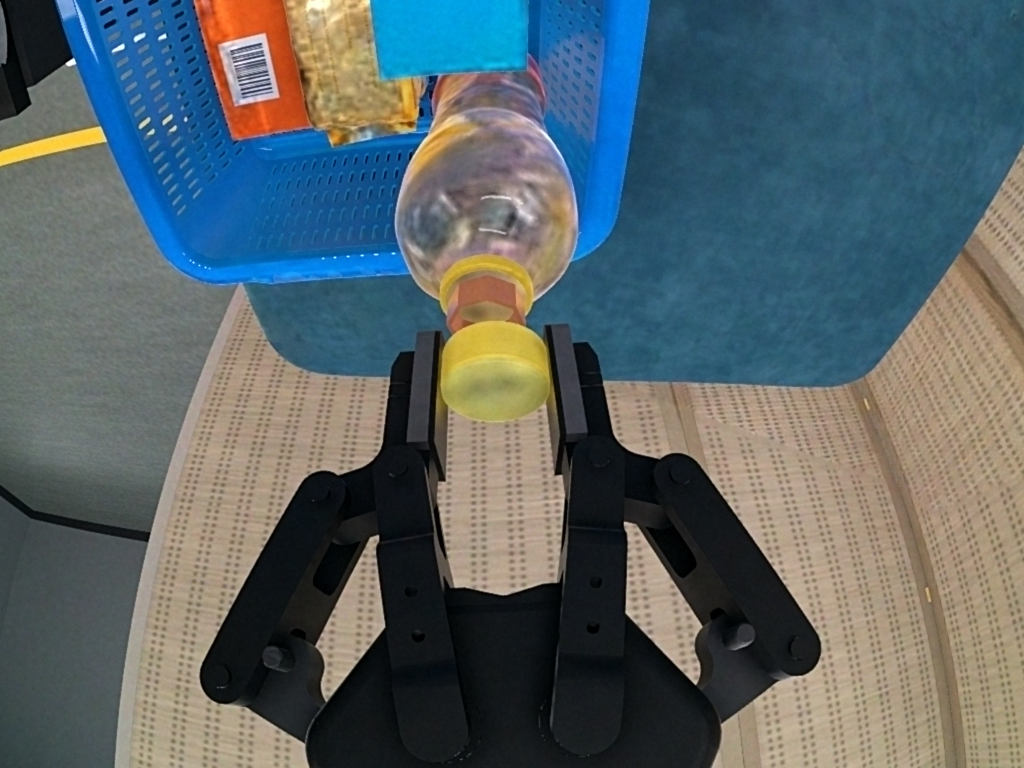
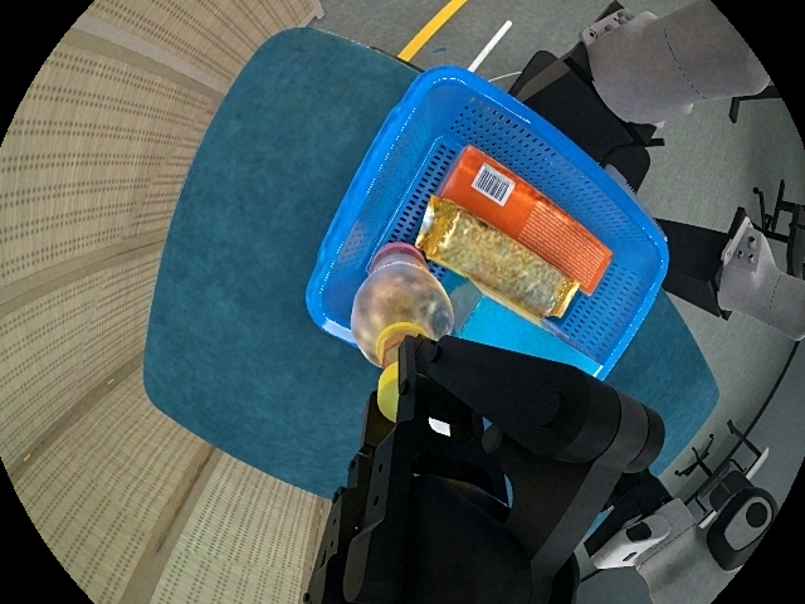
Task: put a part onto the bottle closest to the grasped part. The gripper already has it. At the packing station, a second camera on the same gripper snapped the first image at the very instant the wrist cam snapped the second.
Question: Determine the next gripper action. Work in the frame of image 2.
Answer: Shift the part 1.7 mm left and 4.1 mm to the near side. Then guide it straight on.
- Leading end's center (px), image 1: (494, 354)
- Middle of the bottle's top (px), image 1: (486, 325)
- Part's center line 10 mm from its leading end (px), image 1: (495, 383)
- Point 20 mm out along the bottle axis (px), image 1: (486, 377)
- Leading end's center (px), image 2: (409, 384)
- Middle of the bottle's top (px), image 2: (404, 361)
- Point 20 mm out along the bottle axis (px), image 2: (406, 384)
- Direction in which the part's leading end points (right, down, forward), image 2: [-0.03, -0.34, 0.94]
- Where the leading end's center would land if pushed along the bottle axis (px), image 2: (408, 368)
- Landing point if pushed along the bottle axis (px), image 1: (494, 317)
